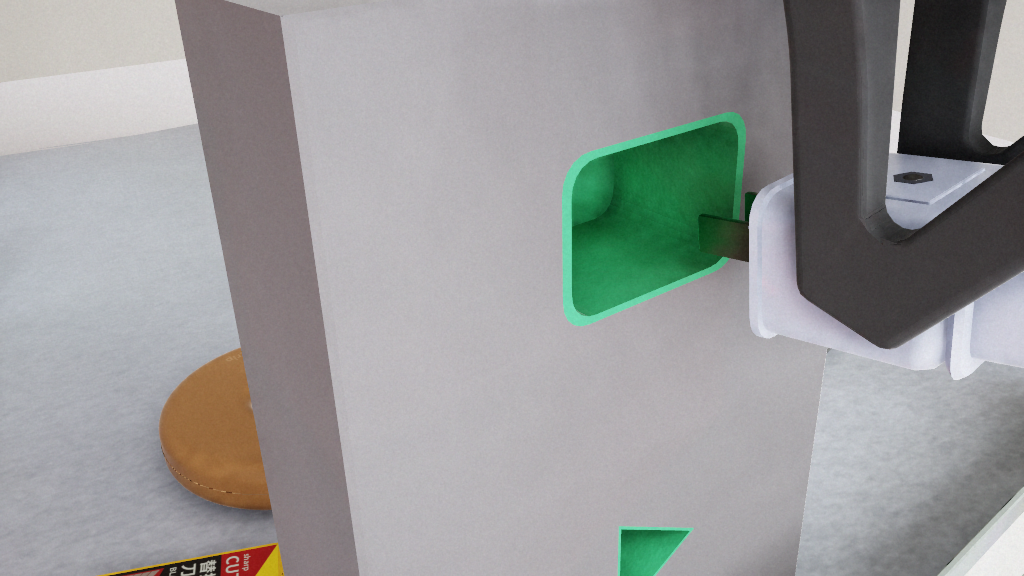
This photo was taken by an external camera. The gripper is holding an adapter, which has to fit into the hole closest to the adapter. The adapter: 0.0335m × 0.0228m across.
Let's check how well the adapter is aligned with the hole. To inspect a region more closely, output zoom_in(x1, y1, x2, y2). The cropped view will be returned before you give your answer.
zoom_in(530, 60, 910, 440)
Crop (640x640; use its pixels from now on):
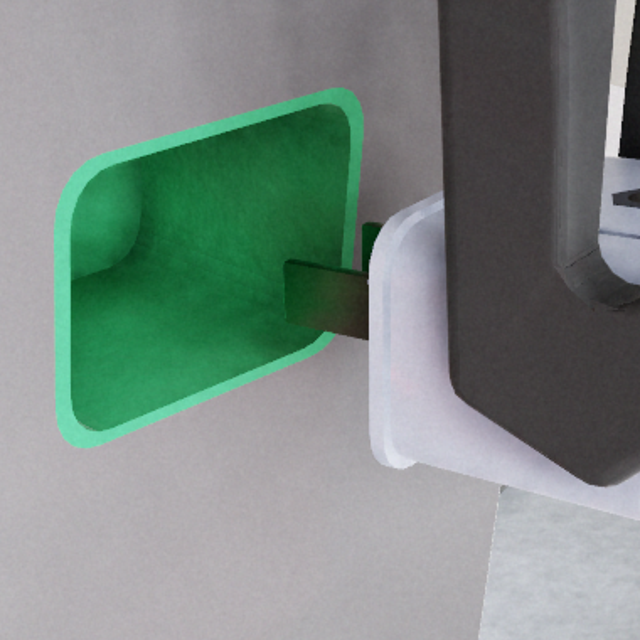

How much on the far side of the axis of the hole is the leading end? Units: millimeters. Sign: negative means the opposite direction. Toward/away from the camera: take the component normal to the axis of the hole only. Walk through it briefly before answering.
Leading end at x=326, y=270, hole at x=216, y=264
Gap along the axis ≈ 4.2 mm
Pushed straight in, it lands at x=293, y=258
Its miss has a component of 69.3 px away from the camera
Scale that way ≈ 6.48 px/mm
Offset = 69.3 / 6.48 = 10.7 mm
Answer: 10.7

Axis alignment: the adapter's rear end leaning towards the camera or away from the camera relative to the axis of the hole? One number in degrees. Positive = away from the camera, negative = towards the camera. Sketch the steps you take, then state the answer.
If it were straight, the adapter would be seen about 54° from end-on
It's seen about 58° from end-on
Its rear end leans 58 - 54 = 4° away from the camera, so its leading end points towards the camera
Answer: 4

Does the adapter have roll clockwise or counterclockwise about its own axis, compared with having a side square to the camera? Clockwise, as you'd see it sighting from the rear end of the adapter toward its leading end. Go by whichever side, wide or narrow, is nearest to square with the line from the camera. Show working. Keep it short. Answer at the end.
Across its leading end, its midline runs from x=325, y=239 to x=326, y=301
Square to the camera, that would run from x=333, y=238 to x=319, y=302
So it's rolled about 23° counterclockwise
Answer: Counterclockwise

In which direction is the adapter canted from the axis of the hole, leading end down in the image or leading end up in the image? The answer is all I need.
Down

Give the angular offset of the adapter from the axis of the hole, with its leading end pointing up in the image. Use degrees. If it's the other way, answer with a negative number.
-8

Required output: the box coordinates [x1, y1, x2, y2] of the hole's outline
[69, 94, 354, 445]

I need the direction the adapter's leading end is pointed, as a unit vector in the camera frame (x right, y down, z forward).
[-0.69, -0.21, 0.70]
